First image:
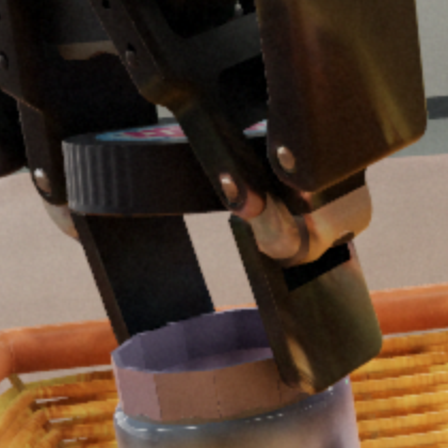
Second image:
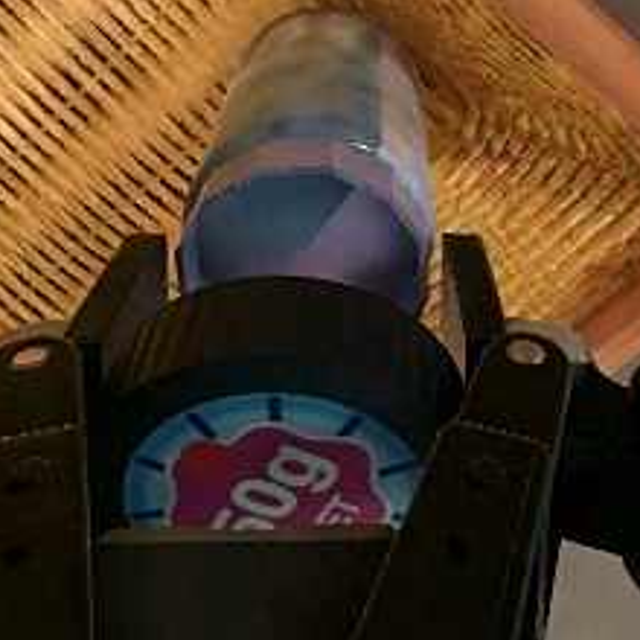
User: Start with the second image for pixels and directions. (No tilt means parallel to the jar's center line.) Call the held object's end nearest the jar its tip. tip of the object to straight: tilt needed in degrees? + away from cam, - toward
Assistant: +5°
